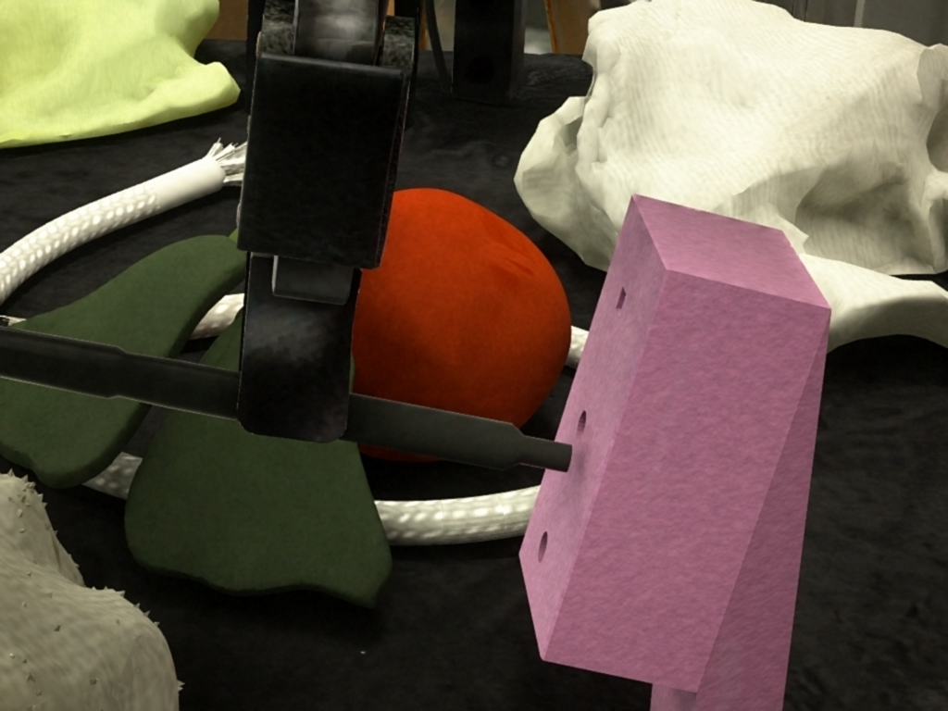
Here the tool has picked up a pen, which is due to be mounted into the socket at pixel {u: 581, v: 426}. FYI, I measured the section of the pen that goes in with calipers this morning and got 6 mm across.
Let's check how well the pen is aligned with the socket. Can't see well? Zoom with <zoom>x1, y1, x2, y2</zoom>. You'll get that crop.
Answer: <zoom>470, 360, 680, 570</zoom>
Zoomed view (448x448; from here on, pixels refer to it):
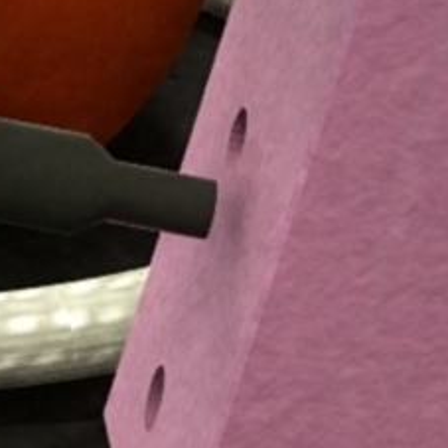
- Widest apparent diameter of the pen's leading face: 61 px
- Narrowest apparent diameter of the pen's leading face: 10 px
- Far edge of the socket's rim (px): [228, 140]
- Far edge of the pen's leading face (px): [205, 208]
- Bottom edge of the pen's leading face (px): [204, 240]
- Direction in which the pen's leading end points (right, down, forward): [0.98, 0.19, 0.11]
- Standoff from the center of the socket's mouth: 0.0027 m
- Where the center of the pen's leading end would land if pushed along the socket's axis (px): [236, 215]

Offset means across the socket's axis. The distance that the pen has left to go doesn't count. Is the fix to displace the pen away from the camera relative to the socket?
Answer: Yes

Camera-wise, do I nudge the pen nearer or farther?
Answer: farther

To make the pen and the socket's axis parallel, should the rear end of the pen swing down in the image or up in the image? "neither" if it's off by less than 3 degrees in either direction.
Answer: neither

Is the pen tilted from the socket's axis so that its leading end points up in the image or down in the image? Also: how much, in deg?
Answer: 2 degrees up

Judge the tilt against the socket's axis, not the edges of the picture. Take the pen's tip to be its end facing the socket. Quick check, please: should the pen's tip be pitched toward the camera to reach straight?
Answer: No
